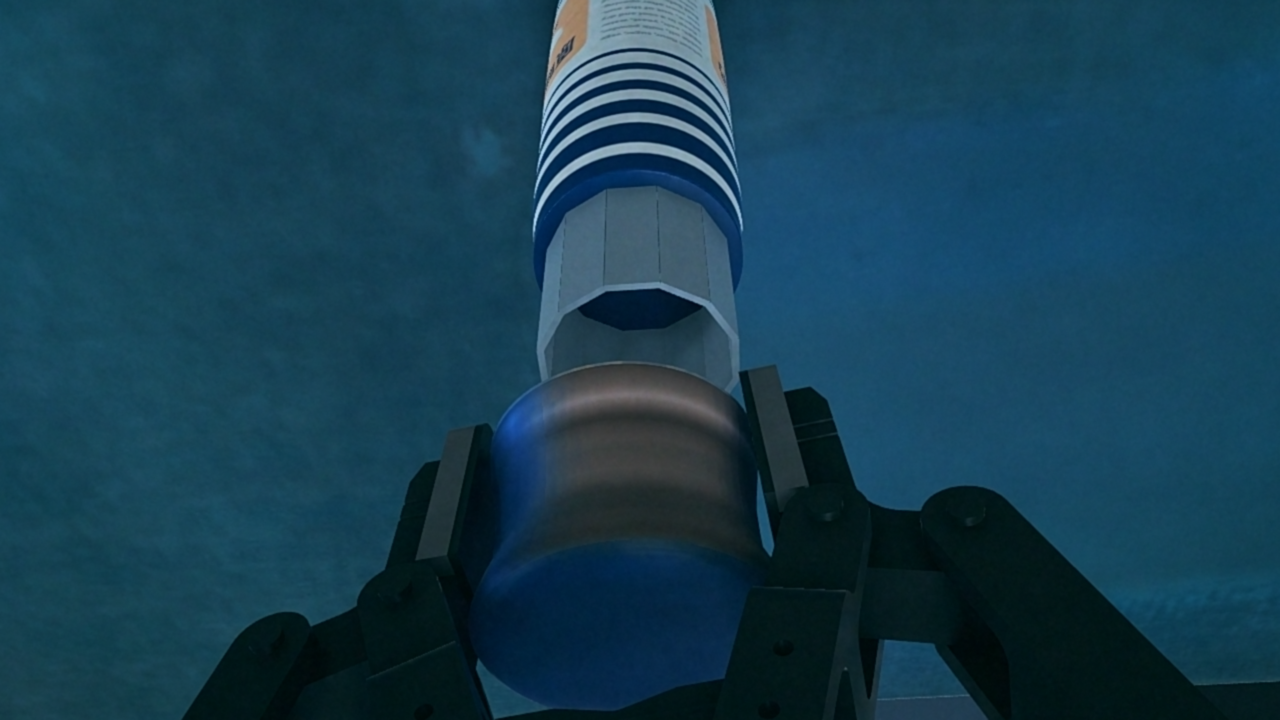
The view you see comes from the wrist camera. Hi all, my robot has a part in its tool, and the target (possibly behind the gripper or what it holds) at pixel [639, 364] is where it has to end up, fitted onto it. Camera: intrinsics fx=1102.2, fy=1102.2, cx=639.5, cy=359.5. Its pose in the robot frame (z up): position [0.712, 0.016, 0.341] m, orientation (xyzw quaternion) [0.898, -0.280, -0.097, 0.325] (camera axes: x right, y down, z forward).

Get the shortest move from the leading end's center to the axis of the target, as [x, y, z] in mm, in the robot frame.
[1.4, -3.2, 0.0]

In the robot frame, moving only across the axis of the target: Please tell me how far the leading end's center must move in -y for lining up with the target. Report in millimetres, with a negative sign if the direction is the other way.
3

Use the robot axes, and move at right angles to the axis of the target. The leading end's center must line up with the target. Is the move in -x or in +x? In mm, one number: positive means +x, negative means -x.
1

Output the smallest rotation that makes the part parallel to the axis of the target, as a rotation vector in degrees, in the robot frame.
[-4, 0, 0]

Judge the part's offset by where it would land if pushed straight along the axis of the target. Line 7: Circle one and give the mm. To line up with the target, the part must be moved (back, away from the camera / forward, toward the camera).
Back, away from the camera, 2 mm

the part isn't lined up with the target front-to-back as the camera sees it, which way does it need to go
back, away from the camera

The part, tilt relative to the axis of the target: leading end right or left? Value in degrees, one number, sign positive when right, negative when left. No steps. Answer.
-2

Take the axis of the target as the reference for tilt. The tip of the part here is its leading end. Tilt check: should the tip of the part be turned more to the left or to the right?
right

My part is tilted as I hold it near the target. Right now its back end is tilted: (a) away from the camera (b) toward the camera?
a

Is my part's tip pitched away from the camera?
No.
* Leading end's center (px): (623,456)
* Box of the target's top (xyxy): [537, 282, 740, 437]
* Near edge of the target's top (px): (639,280)
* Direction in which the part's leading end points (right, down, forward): [-0.04, -0.69, 0.72]
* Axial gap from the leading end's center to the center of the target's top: 28 mm
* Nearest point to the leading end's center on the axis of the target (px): (640,464)
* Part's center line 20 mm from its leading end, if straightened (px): (623,543)
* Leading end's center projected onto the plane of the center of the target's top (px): (624,357)
